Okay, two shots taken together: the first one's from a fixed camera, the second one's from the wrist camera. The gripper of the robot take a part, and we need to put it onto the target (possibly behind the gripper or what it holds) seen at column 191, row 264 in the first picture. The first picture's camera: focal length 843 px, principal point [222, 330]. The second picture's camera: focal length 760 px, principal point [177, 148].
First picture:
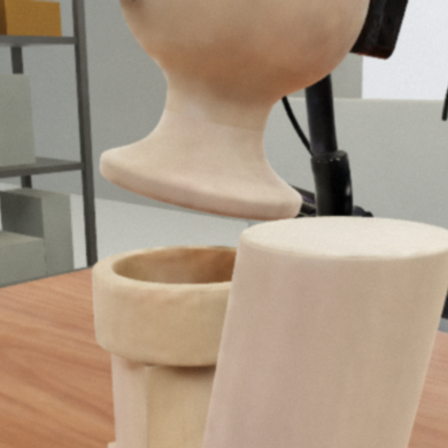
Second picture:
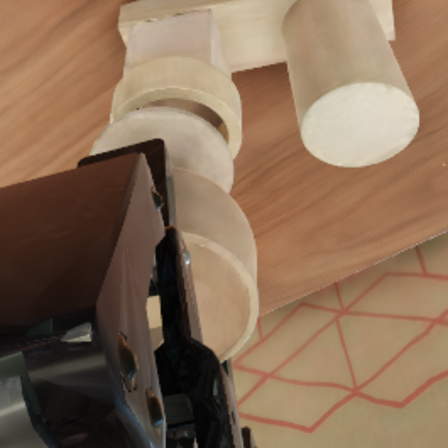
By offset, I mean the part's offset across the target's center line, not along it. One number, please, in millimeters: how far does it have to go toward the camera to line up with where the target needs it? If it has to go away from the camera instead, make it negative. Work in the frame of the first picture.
+4 mm

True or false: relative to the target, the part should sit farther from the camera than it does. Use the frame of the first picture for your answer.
False

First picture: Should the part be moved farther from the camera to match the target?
No

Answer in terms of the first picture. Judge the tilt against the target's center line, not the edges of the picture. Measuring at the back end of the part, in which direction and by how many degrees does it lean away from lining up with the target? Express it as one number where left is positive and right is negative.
-13°

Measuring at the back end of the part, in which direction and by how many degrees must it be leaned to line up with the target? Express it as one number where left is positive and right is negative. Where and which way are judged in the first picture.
+13°

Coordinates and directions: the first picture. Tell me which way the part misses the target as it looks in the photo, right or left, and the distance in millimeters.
Right, 2 millimeters

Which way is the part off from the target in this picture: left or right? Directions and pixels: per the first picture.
right
